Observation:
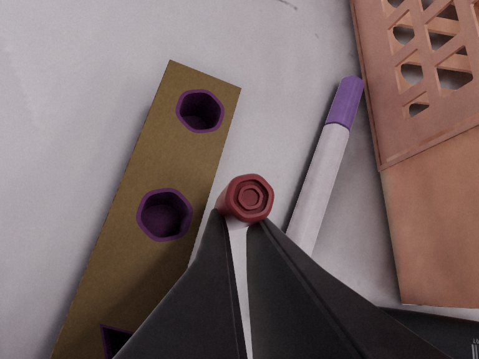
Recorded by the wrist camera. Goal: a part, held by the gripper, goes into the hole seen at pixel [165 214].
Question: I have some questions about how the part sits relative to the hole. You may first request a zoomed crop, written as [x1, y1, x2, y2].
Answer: [90, 110, 330, 350]
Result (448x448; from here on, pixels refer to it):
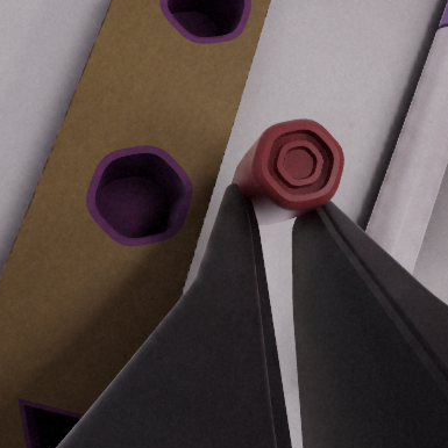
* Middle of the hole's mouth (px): [140, 194]
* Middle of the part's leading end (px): [267, 188]
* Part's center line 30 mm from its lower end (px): [300, 162]
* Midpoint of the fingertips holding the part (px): [268, 205]
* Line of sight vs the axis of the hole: 12°
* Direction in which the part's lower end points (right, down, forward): [-0.15, 0.19, 0.97]
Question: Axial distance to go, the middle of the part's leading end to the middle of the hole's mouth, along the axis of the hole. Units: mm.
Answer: Can't tell exactly from nearly end-on: probably 0 to 10 mm. A look from the side would settle it.
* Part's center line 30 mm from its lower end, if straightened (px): [330, 141]
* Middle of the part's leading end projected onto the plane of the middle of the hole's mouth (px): [262, 192]
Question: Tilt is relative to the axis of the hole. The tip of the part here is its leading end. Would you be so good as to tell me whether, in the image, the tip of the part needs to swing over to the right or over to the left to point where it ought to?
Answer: It needs to swing 7° over to the left.
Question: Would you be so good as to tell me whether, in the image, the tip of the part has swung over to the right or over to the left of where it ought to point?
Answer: It has swung 7° over to the right.
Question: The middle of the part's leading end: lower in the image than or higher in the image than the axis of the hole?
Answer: Higher
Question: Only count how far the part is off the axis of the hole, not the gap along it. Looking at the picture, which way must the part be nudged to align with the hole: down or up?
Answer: Down
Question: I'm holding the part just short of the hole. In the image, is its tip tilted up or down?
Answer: Up
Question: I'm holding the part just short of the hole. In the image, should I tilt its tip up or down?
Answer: Down
